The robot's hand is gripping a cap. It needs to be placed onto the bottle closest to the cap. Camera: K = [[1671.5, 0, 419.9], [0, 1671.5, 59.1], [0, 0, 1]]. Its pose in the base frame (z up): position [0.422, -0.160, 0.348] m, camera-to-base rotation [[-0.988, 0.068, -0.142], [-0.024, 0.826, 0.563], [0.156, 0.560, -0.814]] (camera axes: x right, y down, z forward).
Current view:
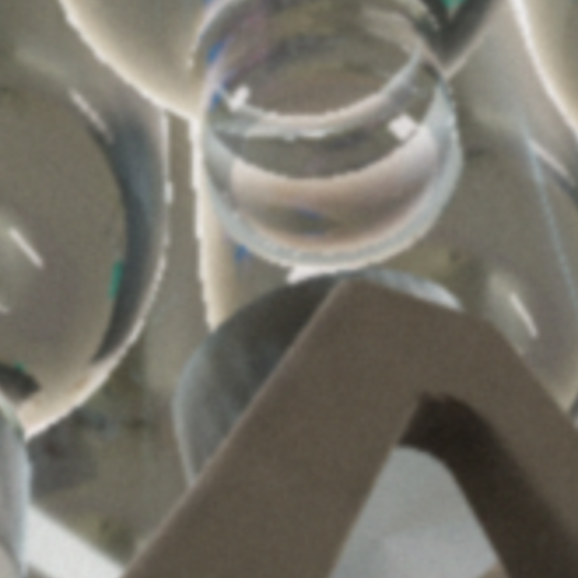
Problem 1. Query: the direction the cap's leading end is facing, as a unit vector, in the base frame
[0.15, -0.07, -0.99]
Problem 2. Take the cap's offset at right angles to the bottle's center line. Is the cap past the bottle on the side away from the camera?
Yes
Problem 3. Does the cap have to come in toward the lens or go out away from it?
in
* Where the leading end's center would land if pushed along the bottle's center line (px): (307, 254)
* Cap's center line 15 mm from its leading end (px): (373, 515)
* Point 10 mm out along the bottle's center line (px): (348, 242)
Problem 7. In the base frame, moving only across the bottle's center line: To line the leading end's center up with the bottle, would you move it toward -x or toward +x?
-x
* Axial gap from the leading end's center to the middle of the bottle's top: 17.5 mm
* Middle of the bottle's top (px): (336, 174)
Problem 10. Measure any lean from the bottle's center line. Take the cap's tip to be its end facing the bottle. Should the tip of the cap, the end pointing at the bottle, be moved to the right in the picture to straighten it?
Yes
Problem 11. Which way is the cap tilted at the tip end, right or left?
Left
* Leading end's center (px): (326, 382)
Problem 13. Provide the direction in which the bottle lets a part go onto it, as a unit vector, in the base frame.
[0.00, 0.00, -1.00]
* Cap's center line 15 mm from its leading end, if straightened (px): (346, 512)
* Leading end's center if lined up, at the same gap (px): (359, 298)
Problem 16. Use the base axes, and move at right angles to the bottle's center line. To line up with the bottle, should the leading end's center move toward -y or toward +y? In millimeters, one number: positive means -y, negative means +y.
9.8
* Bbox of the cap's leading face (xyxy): [173, 268, 473, 484]
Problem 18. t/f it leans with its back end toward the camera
false
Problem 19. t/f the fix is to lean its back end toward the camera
true
